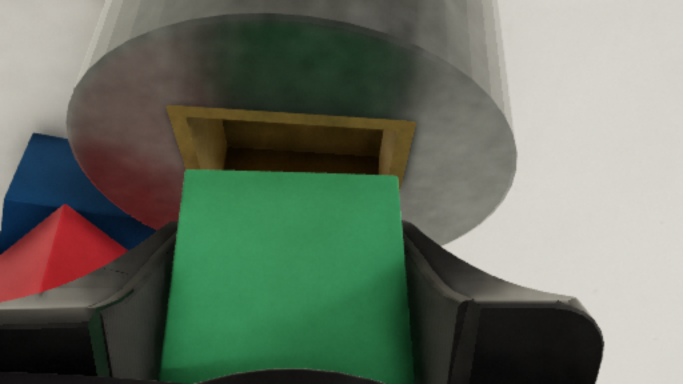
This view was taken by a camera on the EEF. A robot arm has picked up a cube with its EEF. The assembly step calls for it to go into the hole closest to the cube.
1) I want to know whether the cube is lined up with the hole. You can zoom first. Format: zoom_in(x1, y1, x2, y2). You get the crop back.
zoom_in(90, 14, 460, 384)
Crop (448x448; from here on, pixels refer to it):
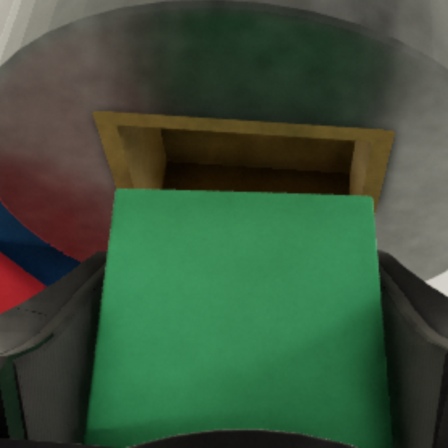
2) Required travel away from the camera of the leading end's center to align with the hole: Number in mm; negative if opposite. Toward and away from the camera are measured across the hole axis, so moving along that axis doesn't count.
0.5
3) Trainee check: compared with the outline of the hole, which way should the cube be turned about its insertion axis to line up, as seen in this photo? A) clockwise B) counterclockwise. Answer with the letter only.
B
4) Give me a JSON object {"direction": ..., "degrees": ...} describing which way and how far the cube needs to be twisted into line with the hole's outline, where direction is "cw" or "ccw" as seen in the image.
{"direction": "ccw", "degrees": 3}
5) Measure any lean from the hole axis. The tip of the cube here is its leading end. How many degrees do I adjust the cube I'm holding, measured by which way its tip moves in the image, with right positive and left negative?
4°
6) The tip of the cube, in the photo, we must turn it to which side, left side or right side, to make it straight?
right
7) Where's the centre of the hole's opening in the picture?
[247, 202]
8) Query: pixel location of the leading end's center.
[243, 251]
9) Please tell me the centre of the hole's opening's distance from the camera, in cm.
17.0 cm
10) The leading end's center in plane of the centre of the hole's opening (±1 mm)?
no
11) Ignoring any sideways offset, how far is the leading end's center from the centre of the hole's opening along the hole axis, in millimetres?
13.2 mm
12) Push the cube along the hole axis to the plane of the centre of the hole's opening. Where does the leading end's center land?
[249, 201]
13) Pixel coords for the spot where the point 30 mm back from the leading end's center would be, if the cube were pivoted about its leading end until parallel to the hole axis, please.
[229, 383]
